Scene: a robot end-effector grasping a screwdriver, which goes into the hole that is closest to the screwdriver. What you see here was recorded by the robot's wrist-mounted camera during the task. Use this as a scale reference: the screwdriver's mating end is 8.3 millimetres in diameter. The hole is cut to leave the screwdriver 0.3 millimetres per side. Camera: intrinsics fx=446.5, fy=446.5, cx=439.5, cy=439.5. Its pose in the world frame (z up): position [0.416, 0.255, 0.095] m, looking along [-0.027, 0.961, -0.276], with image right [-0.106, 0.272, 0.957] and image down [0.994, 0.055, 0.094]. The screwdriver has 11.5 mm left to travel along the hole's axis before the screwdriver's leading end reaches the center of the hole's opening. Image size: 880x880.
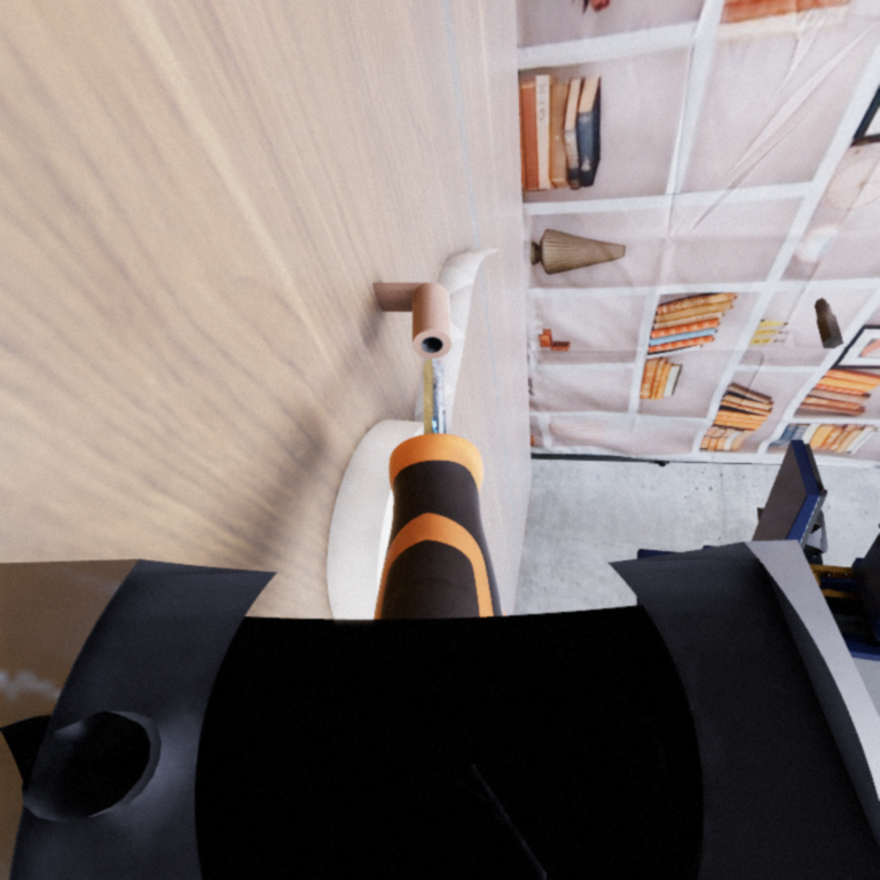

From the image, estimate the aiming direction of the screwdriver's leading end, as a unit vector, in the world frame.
[-0.79, 0.55, -0.27]

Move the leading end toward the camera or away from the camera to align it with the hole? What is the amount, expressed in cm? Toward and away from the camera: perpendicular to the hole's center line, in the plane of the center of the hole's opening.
toward, 0.06 cm

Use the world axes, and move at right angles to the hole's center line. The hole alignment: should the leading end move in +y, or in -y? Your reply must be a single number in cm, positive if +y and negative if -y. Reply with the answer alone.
-0.06

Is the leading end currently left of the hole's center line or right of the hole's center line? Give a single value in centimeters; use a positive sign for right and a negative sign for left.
+0.03

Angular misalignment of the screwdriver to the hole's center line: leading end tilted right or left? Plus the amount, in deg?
0°

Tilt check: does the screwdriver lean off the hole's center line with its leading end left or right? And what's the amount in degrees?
0°

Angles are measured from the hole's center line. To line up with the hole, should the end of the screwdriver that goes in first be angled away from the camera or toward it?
toward

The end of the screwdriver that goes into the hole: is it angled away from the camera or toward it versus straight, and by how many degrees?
Away from the camera, 5°

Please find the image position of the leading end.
[433, 365]

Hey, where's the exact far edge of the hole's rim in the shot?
[432, 352]

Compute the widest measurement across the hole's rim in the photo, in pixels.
21 px

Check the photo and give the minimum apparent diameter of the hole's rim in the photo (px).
15 px

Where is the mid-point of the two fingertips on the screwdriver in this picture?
[439, 740]

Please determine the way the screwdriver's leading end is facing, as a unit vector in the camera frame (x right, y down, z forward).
[-0.03, -0.78, 0.63]

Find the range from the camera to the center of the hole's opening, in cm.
19.7 cm

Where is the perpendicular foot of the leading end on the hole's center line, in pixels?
[432, 364]

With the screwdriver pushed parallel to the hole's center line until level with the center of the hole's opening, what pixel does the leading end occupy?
[432, 345]

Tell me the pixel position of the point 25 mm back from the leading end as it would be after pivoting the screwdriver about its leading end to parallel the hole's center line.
[434, 413]
